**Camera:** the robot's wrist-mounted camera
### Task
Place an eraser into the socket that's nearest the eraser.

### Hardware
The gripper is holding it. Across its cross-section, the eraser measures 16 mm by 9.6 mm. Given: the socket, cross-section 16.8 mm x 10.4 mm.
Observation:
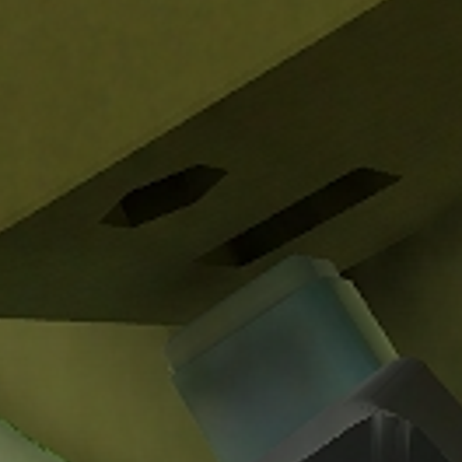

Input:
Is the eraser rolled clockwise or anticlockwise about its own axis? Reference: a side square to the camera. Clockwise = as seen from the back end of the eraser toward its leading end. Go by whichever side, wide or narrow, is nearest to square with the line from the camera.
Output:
Anticlockwise
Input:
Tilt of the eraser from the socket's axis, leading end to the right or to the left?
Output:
Left
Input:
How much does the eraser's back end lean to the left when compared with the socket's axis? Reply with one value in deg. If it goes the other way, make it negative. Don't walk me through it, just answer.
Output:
-7
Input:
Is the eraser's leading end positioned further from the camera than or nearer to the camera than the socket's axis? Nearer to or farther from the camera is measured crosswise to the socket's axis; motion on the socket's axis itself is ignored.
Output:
Further
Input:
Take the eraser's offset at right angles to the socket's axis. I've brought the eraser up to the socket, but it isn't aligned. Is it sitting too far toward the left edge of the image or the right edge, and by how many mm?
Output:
The left edge, 7.0 mm
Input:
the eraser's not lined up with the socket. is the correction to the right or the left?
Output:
to the right
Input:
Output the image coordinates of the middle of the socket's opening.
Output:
(297, 219)
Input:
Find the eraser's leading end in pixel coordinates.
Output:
(243, 299)
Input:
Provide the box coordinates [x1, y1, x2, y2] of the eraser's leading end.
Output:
[154, 247, 329, 347]
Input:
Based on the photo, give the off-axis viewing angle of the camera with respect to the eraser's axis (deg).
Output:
78 degrees
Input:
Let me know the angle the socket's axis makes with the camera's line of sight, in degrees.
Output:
76 degrees
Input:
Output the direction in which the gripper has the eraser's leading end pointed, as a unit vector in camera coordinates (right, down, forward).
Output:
[-0.48, -0.82, 0.32]
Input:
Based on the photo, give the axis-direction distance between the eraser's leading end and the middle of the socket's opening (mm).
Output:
3.4 mm
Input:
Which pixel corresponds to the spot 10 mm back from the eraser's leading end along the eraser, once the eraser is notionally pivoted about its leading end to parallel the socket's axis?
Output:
(291, 406)
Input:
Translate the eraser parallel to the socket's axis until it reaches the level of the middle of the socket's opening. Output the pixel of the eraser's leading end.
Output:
(227, 264)
